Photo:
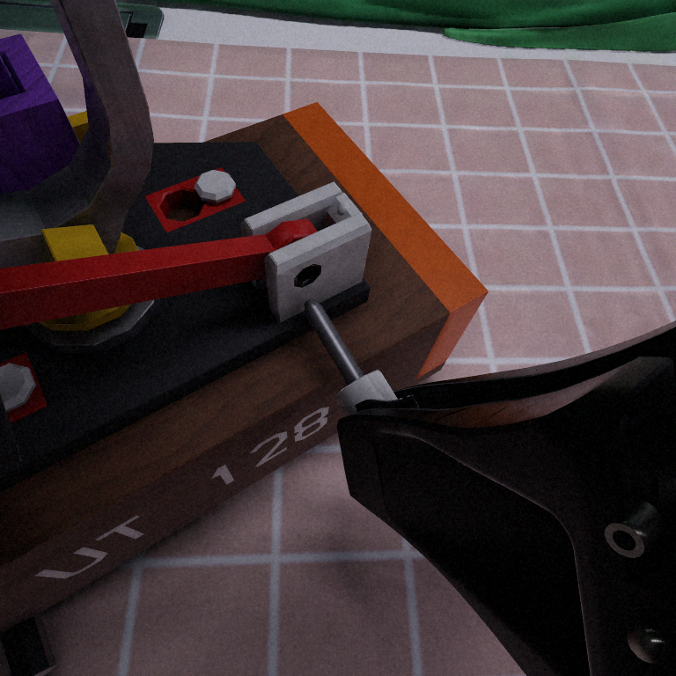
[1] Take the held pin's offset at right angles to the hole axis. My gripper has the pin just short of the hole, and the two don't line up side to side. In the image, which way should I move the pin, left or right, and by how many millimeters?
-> Right, 4 mm
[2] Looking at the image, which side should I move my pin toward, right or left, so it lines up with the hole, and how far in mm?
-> Right, 4 mm
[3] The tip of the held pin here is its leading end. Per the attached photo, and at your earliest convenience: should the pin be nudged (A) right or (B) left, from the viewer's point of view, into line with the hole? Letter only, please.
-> A
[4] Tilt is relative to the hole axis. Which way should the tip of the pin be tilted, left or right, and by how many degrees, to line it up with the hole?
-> Left, 4 degrees
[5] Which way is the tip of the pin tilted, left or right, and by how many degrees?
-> Right, 4 degrees
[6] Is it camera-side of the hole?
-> No.
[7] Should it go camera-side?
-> Yes.
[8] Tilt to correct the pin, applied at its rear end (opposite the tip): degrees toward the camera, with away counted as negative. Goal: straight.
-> 7°
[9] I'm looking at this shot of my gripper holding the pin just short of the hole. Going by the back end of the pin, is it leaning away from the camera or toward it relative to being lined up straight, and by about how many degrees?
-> Away from the camera, 7°
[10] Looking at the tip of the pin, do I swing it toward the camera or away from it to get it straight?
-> Away
